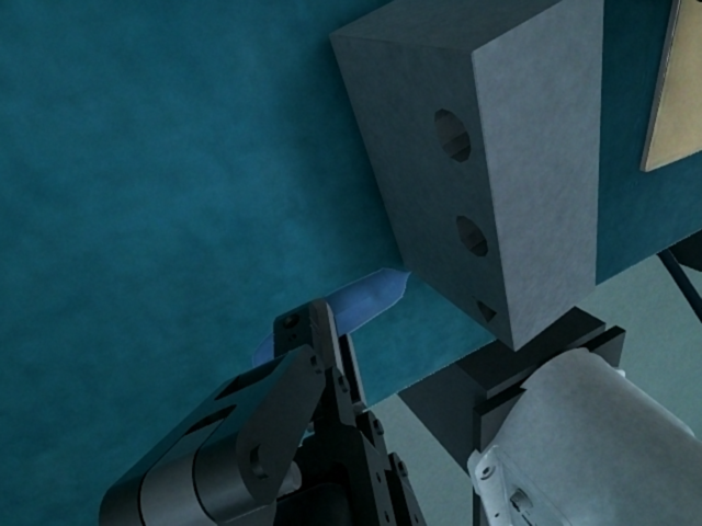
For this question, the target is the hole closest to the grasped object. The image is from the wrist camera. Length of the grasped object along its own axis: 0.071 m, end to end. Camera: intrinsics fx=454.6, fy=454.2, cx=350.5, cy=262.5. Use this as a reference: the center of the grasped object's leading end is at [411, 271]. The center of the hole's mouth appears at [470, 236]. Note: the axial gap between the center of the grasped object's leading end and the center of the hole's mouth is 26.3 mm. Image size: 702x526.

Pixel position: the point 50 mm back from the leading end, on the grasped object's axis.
[299, 336]
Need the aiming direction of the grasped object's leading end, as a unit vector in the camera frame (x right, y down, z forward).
[0.86, -0.50, 0.02]
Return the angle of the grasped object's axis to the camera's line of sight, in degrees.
83°
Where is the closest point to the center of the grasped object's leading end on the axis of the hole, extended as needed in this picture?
[417, 273]
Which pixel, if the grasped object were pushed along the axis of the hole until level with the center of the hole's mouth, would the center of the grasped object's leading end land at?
[464, 235]
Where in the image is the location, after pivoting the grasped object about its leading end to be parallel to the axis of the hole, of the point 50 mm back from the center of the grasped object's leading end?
[303, 345]
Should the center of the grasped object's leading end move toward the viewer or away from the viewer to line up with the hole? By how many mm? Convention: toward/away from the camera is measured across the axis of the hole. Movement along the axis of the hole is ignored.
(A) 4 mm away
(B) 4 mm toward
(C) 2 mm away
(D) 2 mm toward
B
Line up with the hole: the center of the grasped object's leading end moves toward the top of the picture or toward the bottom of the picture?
down
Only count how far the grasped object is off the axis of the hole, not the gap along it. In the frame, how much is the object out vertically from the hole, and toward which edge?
2 mm, toward the top edge
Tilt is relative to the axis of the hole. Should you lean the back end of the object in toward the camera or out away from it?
toward
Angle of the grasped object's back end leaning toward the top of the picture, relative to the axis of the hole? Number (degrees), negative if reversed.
+4
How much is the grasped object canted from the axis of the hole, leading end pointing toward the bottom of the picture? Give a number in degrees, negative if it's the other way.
+4
